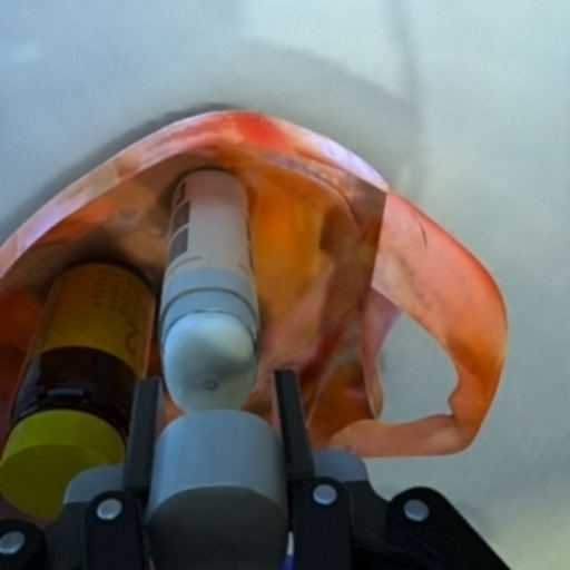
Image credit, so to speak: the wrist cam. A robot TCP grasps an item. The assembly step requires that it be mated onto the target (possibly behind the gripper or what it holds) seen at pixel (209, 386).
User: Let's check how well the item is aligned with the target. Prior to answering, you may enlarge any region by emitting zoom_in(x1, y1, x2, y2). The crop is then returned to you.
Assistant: zoom_in(30, 230, 370, 570)
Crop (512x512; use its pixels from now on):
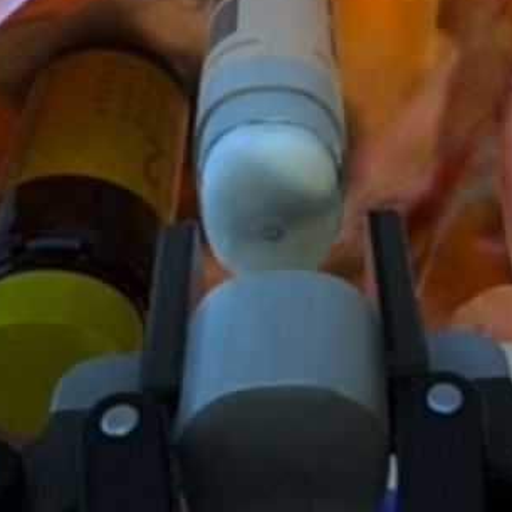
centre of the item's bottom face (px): (286, 362)
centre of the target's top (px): (270, 235)
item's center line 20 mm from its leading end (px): (284, 473)
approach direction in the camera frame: [-0.08, -0.57, 0.82]
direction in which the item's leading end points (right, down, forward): [-0.07, -0.58, 0.81]
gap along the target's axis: 32 mm
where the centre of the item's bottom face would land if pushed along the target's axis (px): (286, 228)
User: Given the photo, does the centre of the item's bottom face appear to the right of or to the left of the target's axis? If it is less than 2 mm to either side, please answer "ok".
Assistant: right
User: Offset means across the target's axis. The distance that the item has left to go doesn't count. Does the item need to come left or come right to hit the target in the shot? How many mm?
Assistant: Left, 3 mm
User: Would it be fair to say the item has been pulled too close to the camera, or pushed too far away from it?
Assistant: pulled
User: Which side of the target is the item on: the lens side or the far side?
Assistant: the lens side
